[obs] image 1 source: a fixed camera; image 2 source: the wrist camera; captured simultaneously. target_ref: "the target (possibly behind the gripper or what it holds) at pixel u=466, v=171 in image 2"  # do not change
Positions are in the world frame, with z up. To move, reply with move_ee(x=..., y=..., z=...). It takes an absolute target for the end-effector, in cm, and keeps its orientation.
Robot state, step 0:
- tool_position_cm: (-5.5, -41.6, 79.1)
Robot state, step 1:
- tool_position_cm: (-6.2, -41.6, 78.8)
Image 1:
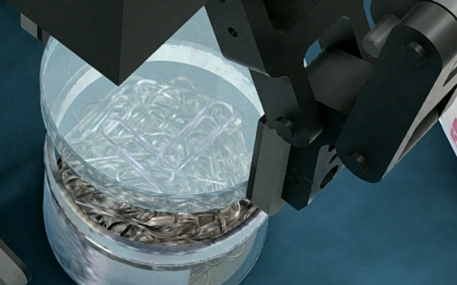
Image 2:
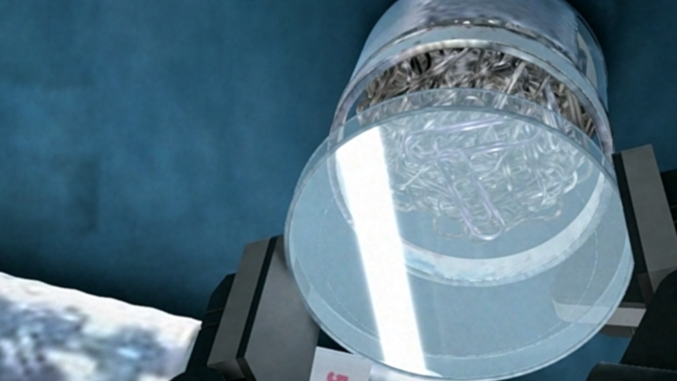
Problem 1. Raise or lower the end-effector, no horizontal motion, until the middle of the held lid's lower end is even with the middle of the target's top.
move_ee(x=-6.2, y=-41.6, z=76.5)
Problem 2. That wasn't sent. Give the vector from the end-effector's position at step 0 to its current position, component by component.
(-0.7, 0.0, -0.3)
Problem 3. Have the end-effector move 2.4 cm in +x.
move_ee(x=-3.8, y=-41.6, z=78.8)
